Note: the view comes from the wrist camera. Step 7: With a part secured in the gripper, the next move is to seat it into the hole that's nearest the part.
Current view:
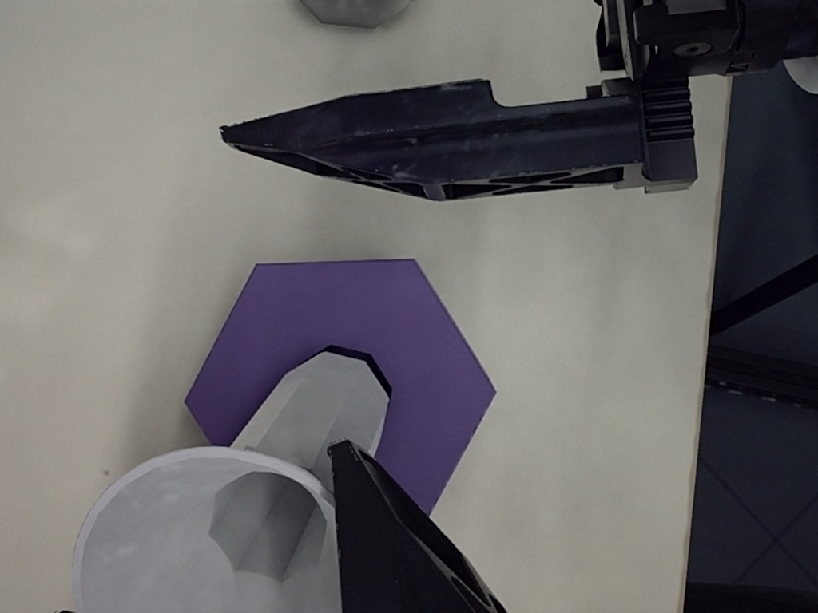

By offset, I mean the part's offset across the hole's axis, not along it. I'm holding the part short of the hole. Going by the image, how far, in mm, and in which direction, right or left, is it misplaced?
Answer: 1.2 mm, right
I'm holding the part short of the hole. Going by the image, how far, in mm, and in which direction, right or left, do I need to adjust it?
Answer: 1.2 mm, left
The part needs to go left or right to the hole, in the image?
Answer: Left
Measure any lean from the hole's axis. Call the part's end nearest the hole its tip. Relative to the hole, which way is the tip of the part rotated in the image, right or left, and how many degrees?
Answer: Right, 5 degrees
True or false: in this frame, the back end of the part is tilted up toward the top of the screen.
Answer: False
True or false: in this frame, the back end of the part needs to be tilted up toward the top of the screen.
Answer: True
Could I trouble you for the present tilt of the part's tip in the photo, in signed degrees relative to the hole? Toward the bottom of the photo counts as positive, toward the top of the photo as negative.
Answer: -11°
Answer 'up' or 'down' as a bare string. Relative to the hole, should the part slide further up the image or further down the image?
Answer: down
